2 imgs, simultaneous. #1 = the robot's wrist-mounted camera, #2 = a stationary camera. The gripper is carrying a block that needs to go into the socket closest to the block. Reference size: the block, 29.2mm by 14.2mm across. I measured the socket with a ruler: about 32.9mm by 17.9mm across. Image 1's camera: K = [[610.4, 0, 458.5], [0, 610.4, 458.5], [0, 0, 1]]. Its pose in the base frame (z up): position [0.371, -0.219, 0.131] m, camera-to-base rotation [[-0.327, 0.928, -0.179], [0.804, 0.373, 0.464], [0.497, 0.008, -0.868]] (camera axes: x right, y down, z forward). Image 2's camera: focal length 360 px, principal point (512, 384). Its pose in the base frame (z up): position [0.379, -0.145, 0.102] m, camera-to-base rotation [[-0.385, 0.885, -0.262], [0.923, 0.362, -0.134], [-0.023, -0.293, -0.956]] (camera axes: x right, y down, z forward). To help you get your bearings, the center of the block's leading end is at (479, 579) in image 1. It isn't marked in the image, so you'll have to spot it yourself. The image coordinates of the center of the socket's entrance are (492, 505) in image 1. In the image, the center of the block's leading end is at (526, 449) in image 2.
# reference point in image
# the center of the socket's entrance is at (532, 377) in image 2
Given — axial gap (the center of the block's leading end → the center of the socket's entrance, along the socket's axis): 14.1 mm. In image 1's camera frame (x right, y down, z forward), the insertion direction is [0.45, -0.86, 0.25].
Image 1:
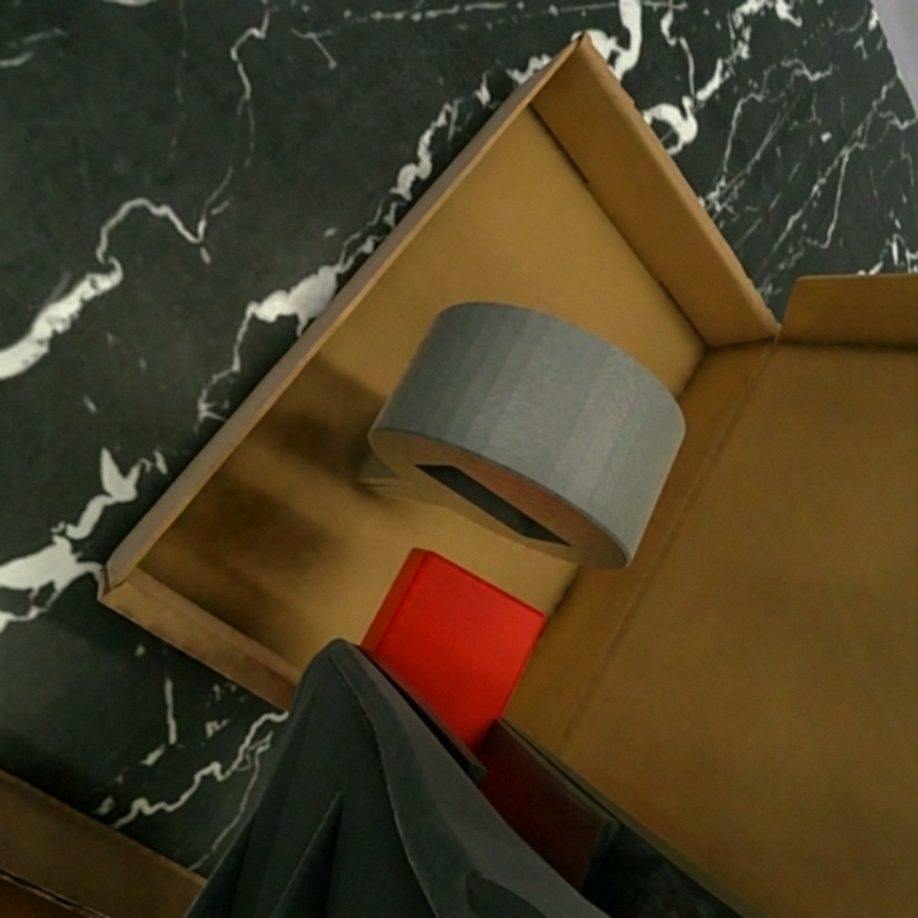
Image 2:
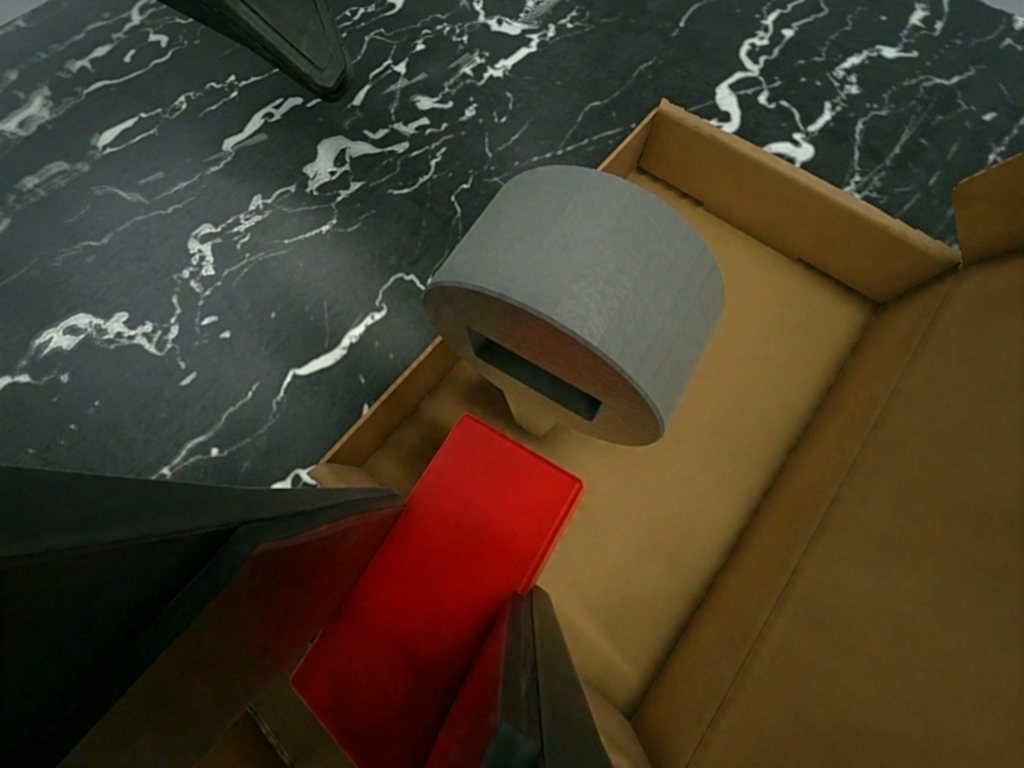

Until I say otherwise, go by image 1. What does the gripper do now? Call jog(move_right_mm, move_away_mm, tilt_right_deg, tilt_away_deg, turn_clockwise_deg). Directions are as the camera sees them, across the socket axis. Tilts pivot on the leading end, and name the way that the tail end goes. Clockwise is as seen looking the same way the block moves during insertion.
jog(-4.2, -6.4, 1, -1, 12)
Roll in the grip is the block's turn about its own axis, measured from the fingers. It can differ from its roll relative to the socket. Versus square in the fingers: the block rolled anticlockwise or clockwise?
Anticlockwise
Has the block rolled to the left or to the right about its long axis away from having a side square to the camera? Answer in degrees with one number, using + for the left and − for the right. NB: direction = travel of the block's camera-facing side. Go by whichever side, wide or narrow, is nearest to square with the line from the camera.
-21
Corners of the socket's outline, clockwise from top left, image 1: (411, 464), (454, 465), (574, 547), (523, 537)
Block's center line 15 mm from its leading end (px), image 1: (445, 646)
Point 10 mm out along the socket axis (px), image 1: (471, 549)
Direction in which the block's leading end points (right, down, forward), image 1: [0.46, -0.86, 0.23]
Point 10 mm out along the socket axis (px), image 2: (508, 414)
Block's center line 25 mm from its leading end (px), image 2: (462, 556)
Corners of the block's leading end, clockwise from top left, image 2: (463, 409), (585, 481), (587, 489), (482, 426)
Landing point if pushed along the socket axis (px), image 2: (558, 396)
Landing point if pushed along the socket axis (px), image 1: (508, 519)
